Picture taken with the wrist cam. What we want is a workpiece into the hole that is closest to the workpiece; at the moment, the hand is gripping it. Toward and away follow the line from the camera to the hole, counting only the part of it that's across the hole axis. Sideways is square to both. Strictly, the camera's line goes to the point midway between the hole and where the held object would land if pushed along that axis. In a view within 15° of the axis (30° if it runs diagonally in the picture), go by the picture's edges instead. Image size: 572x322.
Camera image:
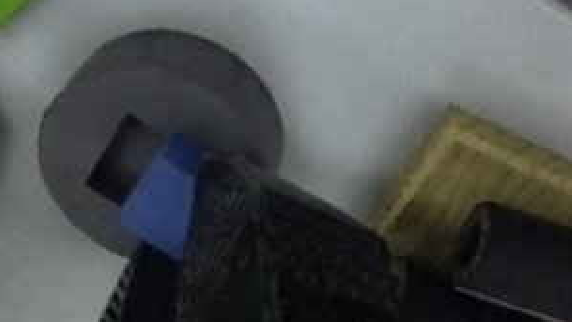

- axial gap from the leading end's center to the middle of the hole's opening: 3.2 mm
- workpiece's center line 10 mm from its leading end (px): [183, 213]
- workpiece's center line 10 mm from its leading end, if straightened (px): [182, 213]
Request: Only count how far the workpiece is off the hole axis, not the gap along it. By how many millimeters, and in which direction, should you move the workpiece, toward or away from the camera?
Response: 5.2 mm away from the camera
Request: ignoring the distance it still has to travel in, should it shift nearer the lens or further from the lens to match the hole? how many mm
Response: further from the lens, 5.2 mm
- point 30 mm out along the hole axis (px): [111, 257]
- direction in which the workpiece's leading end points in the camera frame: [0.20, -0.57, 0.80]
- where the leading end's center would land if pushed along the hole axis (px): [196, 181]
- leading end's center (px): [193, 188]
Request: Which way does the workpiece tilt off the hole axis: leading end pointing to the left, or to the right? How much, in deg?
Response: 1° left
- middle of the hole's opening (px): [151, 178]
